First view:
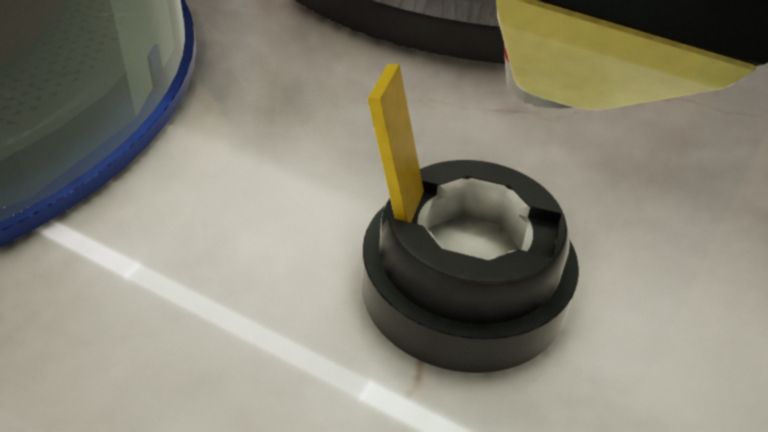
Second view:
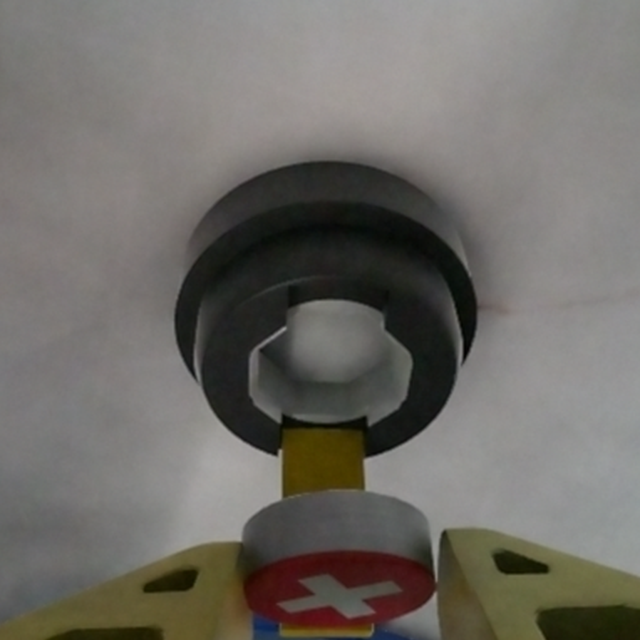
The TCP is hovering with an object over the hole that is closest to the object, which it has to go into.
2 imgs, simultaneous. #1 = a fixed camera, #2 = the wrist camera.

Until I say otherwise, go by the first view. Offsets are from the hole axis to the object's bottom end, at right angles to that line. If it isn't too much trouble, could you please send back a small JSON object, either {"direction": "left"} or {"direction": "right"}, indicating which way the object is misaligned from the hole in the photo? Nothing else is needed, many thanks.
{"direction": "right"}

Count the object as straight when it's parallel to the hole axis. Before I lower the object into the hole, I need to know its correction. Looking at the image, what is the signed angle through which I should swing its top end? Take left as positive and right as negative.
-13°

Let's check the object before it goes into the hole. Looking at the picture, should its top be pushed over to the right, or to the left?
Right
